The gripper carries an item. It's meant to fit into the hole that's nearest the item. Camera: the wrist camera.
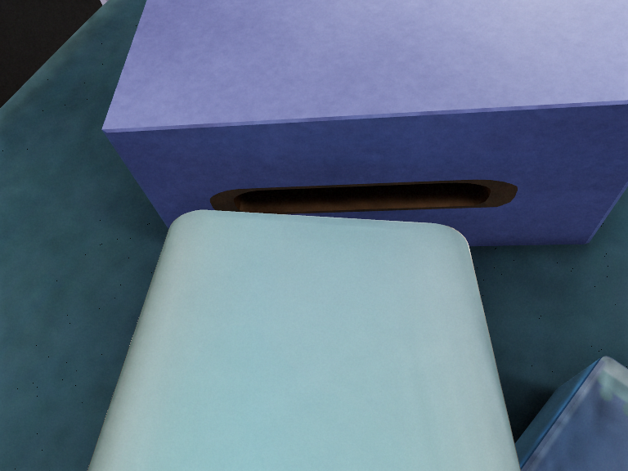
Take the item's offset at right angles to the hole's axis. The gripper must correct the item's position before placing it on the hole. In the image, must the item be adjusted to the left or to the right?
To the right
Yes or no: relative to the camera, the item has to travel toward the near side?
No
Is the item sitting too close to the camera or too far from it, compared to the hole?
Too close
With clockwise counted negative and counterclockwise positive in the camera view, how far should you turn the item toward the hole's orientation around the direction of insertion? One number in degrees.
+9°
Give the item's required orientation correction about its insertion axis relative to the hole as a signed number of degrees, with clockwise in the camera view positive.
-9°
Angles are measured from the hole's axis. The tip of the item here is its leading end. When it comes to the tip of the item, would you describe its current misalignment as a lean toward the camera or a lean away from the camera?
Away
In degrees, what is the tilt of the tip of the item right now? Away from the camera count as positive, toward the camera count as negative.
+12°
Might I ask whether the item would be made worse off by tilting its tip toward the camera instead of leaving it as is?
No
